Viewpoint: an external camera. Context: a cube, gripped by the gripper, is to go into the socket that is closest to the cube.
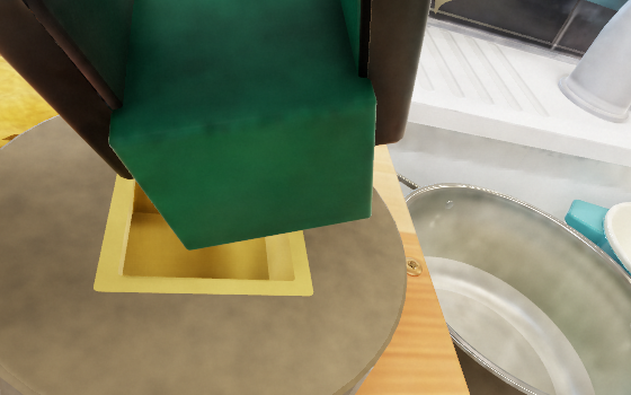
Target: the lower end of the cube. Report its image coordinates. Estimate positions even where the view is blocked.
(271, 158)
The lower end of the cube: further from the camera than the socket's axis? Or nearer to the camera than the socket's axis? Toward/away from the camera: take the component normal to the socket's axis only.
nearer
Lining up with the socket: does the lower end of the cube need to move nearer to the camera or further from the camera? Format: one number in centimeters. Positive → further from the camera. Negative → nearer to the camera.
0.65
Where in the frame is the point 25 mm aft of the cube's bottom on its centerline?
(242, 53)
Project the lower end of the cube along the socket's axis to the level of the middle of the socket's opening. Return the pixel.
(244, 247)
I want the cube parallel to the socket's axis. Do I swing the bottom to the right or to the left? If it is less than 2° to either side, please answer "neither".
left
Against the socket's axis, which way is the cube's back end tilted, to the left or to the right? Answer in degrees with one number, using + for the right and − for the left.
-18.4
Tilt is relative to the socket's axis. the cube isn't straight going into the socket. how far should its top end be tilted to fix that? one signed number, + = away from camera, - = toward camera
+20.6°
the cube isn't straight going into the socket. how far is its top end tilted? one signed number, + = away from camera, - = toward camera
-20.6°
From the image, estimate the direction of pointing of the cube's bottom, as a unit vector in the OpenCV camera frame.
[0.02, 0.54, 0.84]
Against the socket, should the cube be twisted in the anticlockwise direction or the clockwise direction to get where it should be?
clockwise
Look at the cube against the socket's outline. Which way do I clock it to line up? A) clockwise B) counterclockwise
A
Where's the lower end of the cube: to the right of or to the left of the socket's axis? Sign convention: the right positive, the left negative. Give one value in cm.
0.79
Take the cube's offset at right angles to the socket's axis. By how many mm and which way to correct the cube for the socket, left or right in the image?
7.9 mm left
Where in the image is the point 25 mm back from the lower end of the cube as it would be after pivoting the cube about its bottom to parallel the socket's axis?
(310, 26)
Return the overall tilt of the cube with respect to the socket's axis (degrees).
27.4°
